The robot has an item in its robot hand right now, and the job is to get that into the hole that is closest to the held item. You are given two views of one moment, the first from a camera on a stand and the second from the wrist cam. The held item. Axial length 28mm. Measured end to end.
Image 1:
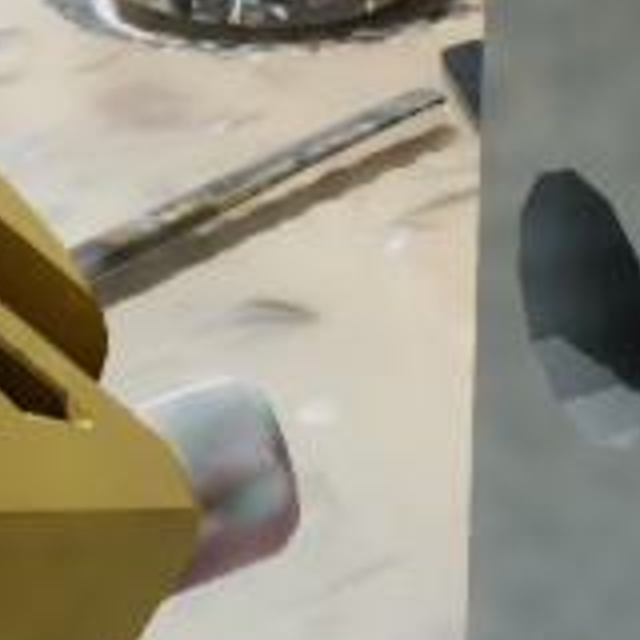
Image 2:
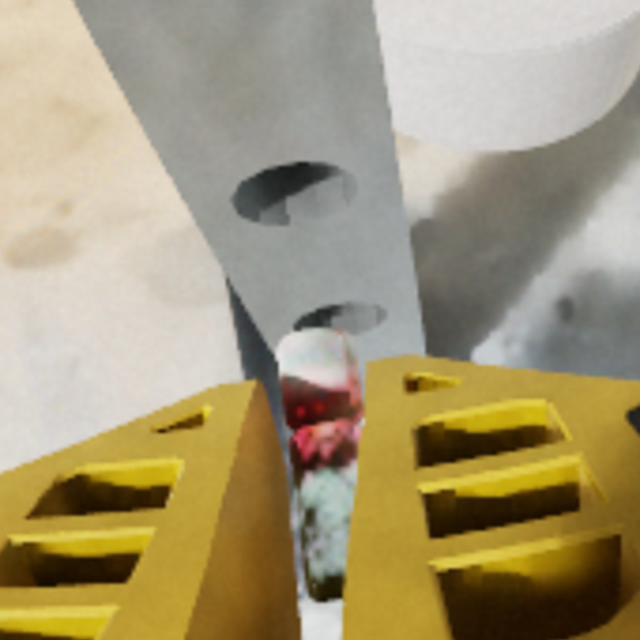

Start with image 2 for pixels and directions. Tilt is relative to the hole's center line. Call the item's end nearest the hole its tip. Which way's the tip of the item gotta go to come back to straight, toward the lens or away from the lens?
Away
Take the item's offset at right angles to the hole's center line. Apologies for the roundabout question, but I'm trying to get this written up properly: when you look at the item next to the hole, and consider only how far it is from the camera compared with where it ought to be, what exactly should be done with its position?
Move it closer to the camera
